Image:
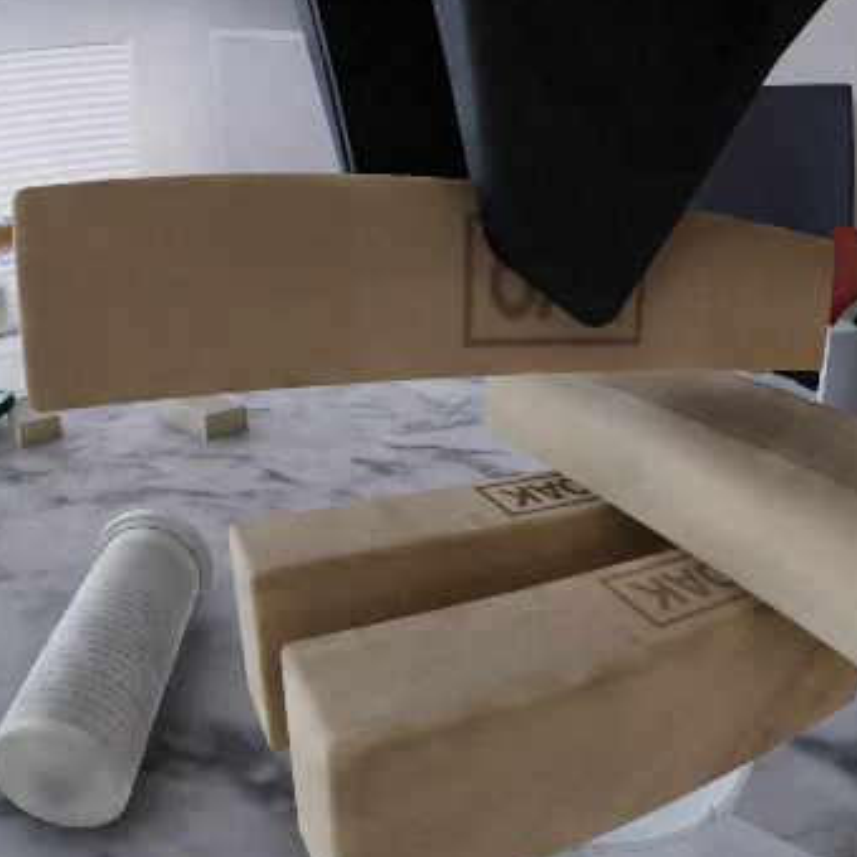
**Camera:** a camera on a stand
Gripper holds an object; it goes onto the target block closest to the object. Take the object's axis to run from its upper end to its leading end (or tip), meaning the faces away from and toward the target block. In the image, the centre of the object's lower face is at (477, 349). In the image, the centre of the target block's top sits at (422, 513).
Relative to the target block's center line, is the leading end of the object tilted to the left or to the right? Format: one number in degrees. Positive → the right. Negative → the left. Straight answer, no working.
-2

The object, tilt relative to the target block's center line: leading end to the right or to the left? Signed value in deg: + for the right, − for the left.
-2

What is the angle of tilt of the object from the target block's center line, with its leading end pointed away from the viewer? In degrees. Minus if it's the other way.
-2

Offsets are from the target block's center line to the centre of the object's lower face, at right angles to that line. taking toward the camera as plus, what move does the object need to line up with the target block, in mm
-11 mm

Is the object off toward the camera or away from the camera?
toward the camera
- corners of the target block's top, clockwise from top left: (225, 520), (544, 467), (610, 507), (249, 577)
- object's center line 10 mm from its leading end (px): (480, 240)
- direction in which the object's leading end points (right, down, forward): [0.02, 0.93, 0.37]
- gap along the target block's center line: 21 mm
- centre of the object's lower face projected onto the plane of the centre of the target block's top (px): (472, 558)
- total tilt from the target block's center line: 3°
